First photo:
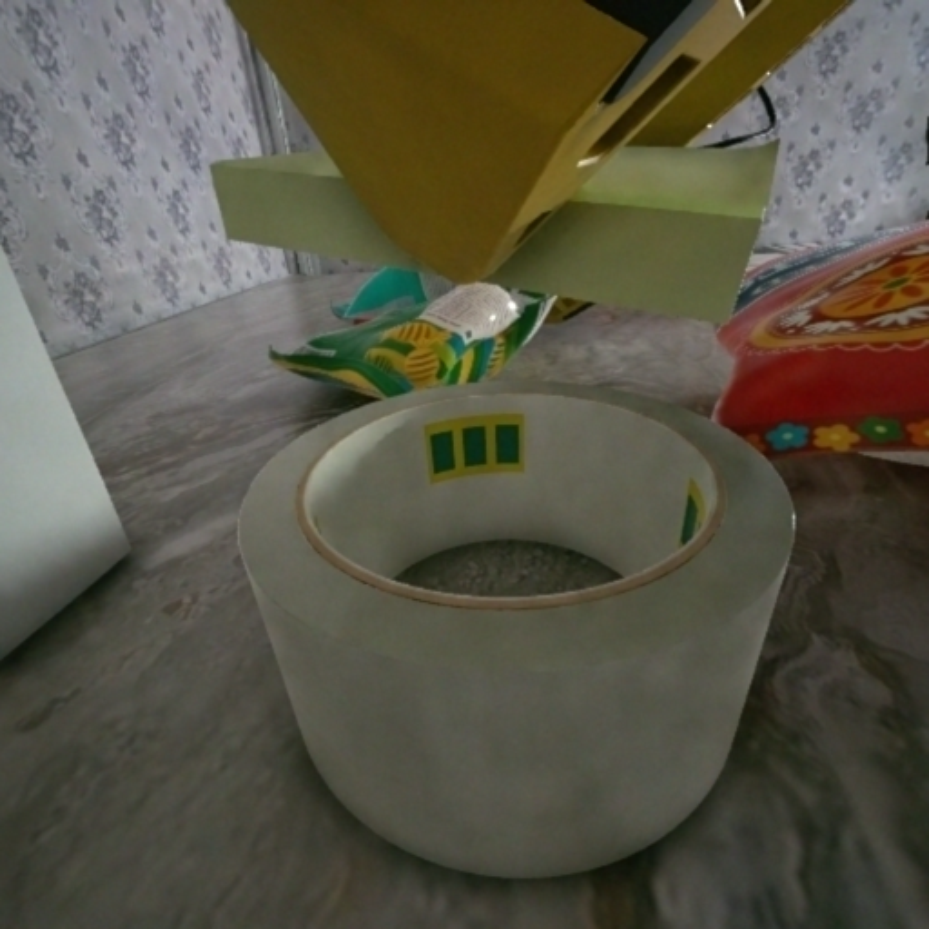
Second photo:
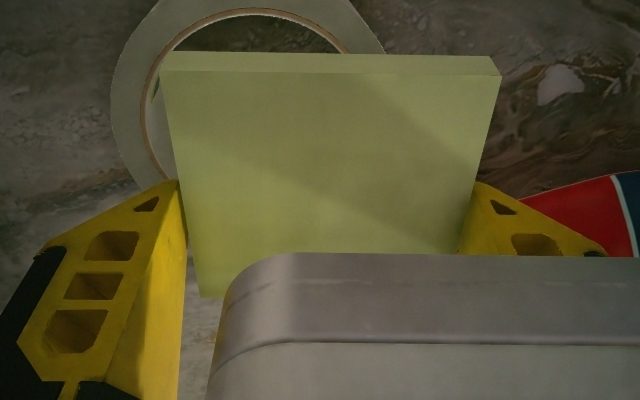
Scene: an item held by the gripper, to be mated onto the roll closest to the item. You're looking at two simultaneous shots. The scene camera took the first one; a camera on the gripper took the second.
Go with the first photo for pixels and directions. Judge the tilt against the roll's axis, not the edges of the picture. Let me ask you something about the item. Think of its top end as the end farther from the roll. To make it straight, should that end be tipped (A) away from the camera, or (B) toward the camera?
A
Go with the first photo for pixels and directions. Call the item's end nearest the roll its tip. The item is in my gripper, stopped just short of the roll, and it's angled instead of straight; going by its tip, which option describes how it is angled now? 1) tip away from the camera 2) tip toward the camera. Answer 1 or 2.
1
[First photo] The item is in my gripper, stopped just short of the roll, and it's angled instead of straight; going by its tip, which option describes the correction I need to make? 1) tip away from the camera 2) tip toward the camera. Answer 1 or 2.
2
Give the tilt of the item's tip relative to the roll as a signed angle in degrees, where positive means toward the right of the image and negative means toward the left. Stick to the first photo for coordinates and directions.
-5°
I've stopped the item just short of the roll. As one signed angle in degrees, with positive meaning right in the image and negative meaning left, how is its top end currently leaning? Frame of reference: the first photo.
5°
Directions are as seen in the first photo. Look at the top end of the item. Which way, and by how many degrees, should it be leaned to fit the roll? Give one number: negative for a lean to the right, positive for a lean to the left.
+5°
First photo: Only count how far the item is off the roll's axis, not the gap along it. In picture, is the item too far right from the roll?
Yes
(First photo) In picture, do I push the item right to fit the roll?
No
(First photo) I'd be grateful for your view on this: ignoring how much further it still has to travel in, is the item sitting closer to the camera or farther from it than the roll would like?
farther
